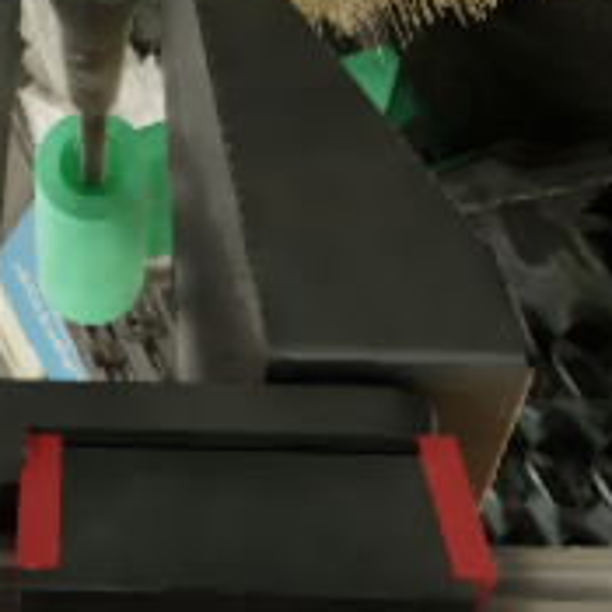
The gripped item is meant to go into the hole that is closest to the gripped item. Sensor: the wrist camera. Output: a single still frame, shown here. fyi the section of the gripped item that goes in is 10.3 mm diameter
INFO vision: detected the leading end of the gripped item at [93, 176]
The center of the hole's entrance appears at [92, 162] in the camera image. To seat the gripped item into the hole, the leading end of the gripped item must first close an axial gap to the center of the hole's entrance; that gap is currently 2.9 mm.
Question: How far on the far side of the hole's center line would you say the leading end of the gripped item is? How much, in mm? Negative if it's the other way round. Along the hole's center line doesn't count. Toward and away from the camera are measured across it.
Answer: -4.5

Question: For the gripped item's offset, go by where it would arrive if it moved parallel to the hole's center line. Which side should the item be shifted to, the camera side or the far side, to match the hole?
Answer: The far side, 4.5 mm.

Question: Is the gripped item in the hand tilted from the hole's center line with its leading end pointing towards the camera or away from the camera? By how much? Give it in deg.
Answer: towards, 3 degrees

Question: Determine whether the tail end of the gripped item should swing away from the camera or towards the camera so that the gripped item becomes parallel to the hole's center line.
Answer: towards

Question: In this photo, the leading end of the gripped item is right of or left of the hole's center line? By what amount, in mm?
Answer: right, 0.1 mm
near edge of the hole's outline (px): [92, 197]
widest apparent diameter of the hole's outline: 70 px
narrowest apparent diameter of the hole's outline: 66 px
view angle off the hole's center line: 32 degrees
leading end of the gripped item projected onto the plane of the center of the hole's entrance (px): [93, 185]
